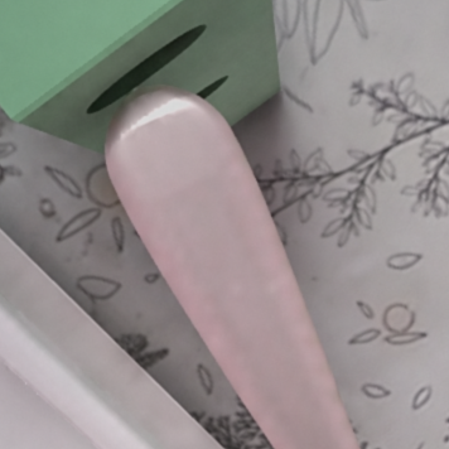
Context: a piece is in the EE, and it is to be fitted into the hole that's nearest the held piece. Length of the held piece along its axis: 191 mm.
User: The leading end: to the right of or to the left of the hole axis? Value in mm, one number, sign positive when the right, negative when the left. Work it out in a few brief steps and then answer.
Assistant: Leading end at [138, 89], hole at [146, 69]
Gap along the axis ≈ 2.1 mm
Pushed straight in, it lands at [126, 73]
Its miss has a component of 18.3 px to the left
Scale that way ≈ 8.35 px/mm
Offset = 18.3 / 8.35 = 2.2 mm
Answer: -2.2
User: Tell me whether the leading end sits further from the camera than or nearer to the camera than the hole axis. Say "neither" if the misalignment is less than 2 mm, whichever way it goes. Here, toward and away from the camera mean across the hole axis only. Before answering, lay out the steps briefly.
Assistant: Leading end at [138, 89], hole at [146, 69]
Gap along the axis ≈ 2.1 mm
Pushed straight in, it lands at [126, 73]
Its miss has a component of 8.4 px nearer to the camera
Scale that way ≈ 2.69 px/mm
Offset = 8.4 / 2.69 = 3.1 mm
Answer: nearer
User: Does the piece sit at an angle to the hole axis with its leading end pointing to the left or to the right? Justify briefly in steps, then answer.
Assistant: Leading end at [138, 89]
30 mm back along its center line: [255, 318]
If it were straight, that would be at [292, 297]
The difference has a component of 41.9 px to the left
At about 7.58 px/mm, that's 41.9 / 7.58 = 5.5 mm
Its back end leans asin(5.5 / 30) = 11° that way, so its leading end points to the right
Answer: right
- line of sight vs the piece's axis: 76°
